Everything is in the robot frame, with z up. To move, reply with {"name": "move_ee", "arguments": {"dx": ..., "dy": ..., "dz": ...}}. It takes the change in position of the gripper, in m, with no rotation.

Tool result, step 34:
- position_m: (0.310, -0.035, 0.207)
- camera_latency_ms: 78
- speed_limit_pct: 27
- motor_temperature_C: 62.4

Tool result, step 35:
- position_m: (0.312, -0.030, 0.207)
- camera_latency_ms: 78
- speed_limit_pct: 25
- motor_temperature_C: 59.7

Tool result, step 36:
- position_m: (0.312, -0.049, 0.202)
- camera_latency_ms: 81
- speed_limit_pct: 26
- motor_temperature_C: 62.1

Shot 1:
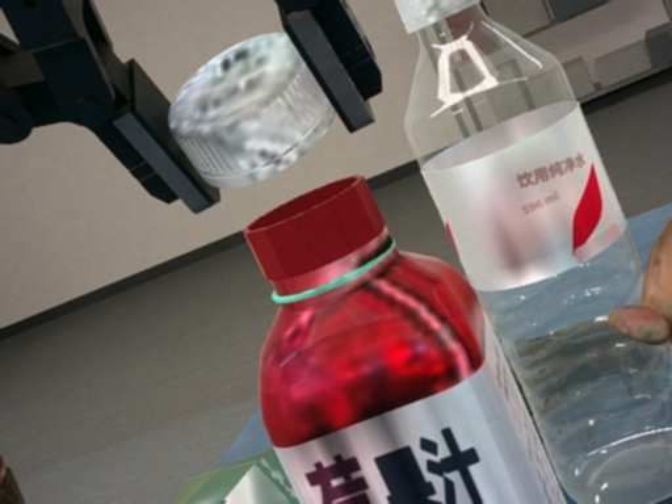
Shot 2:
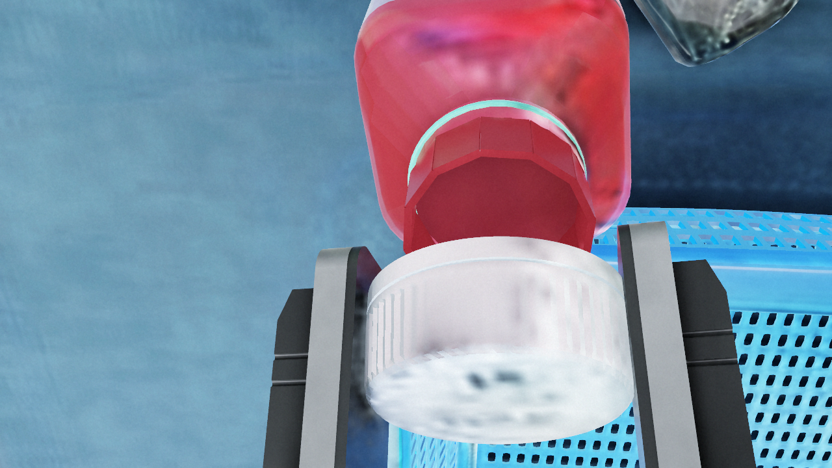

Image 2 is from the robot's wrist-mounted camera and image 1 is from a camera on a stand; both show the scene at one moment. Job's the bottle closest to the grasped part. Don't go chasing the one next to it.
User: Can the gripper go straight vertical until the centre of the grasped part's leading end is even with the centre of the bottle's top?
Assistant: {"name": "move_ee", "arguments": {"dx": 0.000, "dy": 0.000, "dz": -0.020}}
